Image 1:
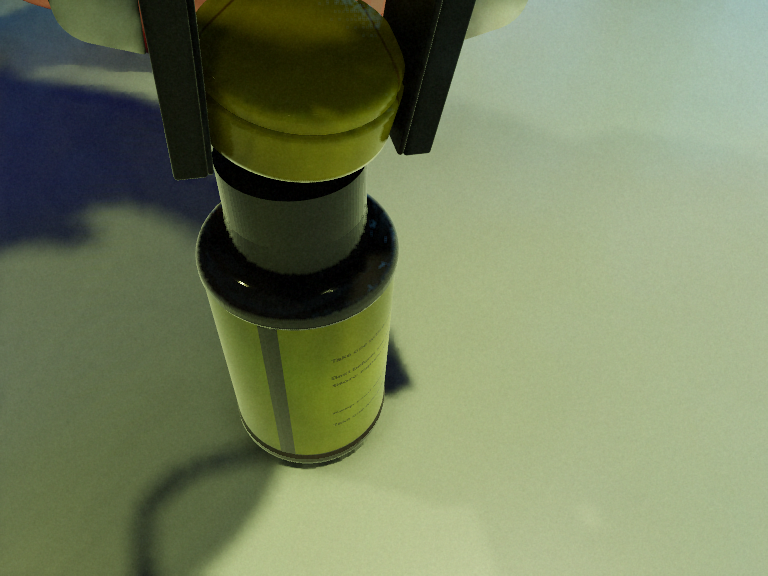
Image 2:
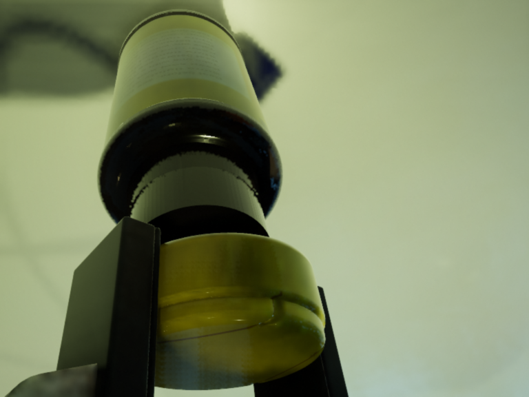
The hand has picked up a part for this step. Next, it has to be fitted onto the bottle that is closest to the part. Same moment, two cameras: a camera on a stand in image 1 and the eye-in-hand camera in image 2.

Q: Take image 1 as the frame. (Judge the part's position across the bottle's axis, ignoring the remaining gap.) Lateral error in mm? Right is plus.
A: 2 mm
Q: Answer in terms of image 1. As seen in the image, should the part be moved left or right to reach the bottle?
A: Left
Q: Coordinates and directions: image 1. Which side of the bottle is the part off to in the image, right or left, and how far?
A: Right, 2 mm
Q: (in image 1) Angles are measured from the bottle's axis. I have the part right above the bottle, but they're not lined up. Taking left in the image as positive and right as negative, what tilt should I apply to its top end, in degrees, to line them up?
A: 7.1°
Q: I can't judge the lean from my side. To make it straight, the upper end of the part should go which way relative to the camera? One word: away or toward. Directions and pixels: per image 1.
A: away
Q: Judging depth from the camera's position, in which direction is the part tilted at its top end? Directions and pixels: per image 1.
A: Toward the camera's position
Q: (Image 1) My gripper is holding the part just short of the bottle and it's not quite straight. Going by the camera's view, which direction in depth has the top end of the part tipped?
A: Toward the camera
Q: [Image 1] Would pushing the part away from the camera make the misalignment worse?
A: Yes
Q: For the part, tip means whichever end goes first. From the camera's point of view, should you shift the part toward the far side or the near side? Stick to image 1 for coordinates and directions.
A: The near side
